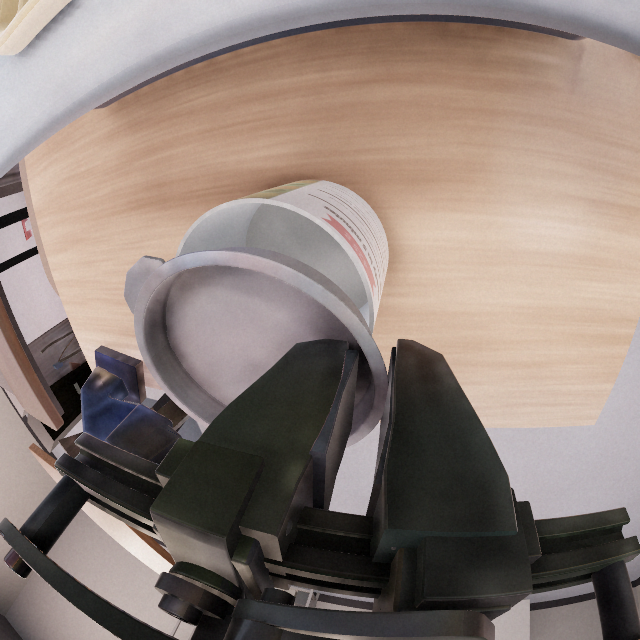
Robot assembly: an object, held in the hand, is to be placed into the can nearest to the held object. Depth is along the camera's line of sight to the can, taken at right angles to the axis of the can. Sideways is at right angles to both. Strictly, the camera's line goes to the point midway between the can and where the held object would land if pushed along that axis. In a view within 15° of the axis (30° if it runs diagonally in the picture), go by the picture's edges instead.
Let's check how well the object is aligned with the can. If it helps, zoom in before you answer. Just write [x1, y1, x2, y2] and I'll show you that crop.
[70, 180, 450, 560]
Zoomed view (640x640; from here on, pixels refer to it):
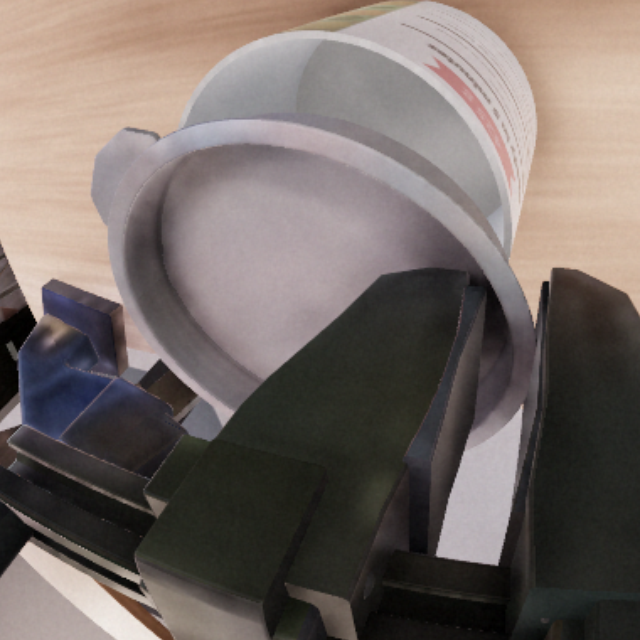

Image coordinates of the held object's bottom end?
(323, 290)

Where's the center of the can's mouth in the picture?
(322, 220)

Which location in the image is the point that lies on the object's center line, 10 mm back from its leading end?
(300, 334)

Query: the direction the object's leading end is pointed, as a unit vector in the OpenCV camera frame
[0.21, -0.57, 0.80]

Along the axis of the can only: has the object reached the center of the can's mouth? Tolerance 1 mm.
No

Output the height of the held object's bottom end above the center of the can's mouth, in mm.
10.3

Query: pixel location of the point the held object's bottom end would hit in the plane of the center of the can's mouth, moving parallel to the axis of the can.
(347, 256)

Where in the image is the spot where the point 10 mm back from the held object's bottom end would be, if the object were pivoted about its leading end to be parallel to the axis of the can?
(296, 329)

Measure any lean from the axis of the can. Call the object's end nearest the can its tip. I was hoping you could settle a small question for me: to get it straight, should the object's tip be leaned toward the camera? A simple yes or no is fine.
No

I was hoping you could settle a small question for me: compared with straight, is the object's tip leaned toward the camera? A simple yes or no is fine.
Yes

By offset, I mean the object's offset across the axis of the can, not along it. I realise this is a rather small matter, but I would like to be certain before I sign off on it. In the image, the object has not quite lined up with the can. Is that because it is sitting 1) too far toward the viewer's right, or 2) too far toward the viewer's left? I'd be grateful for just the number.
1

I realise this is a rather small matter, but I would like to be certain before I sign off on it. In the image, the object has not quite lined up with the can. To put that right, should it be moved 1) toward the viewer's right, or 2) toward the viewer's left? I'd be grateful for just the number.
2

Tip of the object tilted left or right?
Left

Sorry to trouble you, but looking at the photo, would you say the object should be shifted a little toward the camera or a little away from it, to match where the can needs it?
toward

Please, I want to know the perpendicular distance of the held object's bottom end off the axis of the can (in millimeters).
7.7
